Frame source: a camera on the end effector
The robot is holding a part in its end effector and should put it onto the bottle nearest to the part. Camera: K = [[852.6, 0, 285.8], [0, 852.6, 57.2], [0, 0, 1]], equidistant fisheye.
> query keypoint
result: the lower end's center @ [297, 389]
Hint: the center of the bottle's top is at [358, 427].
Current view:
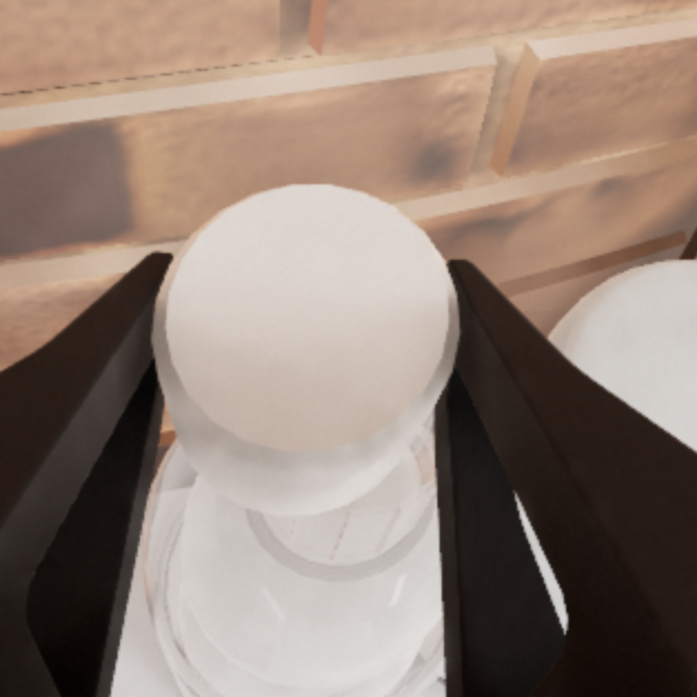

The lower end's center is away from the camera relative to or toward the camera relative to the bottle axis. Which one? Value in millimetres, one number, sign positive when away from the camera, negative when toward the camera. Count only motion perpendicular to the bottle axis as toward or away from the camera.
-5.2
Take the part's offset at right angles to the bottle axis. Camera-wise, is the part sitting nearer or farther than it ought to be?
nearer
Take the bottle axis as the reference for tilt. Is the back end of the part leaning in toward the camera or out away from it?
toward
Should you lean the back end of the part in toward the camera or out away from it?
away
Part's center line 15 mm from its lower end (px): [302, 354]
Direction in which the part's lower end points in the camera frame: [-0.03, 0.64, 0.77]
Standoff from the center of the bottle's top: 18.4 mm
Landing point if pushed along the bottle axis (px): [289, 440]
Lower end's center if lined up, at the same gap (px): [375, 375]
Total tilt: 10°
